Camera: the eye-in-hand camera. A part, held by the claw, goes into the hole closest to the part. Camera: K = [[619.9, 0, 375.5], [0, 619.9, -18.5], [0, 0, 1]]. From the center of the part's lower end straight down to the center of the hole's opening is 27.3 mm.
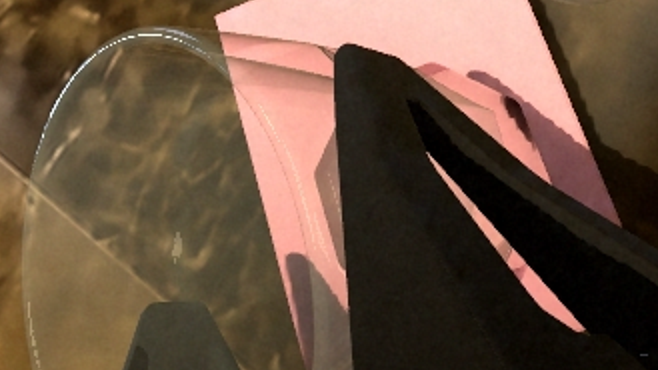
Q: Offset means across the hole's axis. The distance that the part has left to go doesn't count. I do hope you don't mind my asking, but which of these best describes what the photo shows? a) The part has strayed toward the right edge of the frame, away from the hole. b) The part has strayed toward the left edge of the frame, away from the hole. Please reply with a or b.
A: a
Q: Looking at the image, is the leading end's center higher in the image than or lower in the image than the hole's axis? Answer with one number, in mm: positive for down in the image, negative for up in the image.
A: -2.1
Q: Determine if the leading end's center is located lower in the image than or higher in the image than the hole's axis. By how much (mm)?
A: 2.1 mm higher
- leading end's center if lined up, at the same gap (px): [405, 197]
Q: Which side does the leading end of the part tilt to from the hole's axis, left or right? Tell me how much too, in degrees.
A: 20 degrees right
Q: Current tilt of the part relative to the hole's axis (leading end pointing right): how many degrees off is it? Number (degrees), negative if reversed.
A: 20
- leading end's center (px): [417, 190]
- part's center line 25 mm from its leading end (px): [358, 207]
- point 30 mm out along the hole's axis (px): [402, 199]
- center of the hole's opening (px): [427, 185]
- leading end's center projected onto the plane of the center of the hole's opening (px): [438, 179]
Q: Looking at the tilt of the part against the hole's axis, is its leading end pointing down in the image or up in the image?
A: up
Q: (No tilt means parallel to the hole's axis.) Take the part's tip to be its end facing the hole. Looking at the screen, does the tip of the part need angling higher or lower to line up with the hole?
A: Lower
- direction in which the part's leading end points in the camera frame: [0.60, 0.10, 0.79]
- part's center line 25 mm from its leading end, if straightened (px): [391, 203]
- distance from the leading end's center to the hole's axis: 4.0 mm
